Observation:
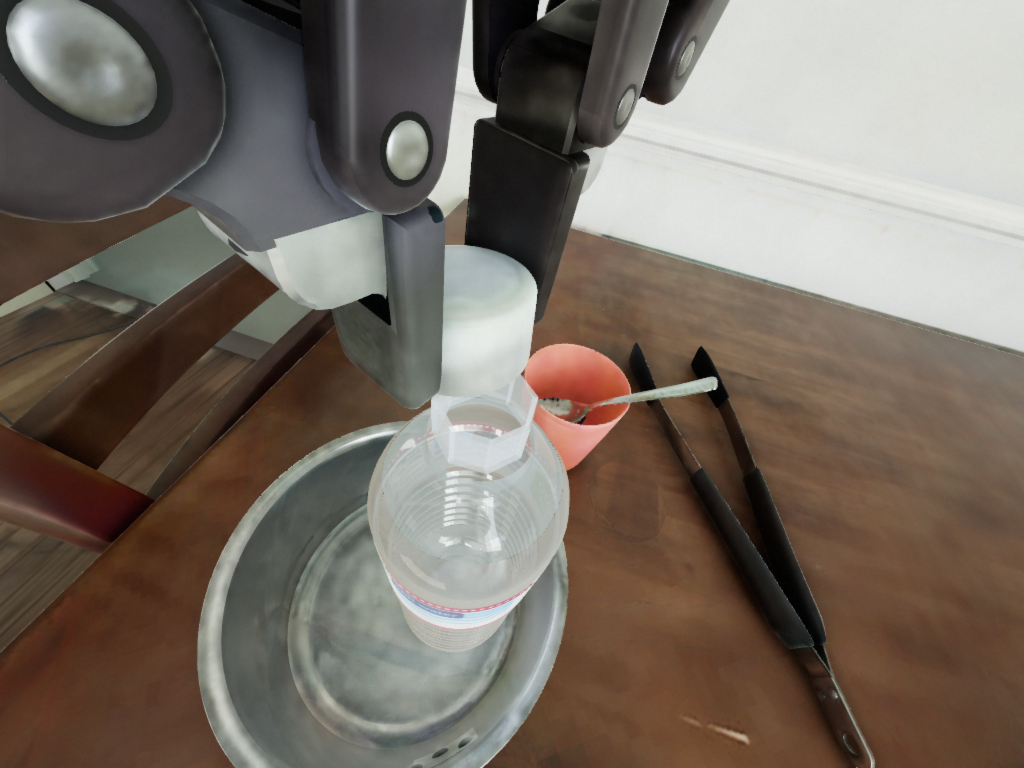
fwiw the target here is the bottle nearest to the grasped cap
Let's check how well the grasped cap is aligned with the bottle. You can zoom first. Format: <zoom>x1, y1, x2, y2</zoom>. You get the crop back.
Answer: <zoom>260, 220, 560, 520</zoom>
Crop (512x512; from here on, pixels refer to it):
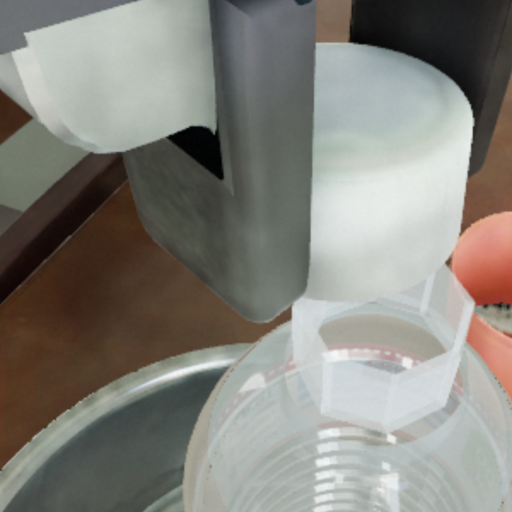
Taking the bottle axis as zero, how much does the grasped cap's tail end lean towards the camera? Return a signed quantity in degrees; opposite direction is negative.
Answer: -3
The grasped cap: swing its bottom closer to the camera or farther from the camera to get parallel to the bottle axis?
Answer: Farther
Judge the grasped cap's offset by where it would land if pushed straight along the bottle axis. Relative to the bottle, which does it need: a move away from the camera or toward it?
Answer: toward
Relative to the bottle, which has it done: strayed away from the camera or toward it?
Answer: away
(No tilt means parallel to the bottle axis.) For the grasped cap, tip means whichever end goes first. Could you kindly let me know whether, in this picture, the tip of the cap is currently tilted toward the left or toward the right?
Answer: The tip is tilted toward the right.
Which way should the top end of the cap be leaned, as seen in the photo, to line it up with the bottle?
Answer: Right
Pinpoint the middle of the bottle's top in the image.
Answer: (386, 305)
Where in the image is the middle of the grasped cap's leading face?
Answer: (343, 216)
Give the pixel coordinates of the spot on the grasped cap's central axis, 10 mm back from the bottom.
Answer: (342, 150)
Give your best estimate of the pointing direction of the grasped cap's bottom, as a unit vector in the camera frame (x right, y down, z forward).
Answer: [-0.09, 0.70, 0.71]
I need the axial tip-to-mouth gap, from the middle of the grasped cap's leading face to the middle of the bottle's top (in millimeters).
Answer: 9.6
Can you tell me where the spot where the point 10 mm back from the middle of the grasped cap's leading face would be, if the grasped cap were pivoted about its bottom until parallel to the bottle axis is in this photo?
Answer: (347, 154)
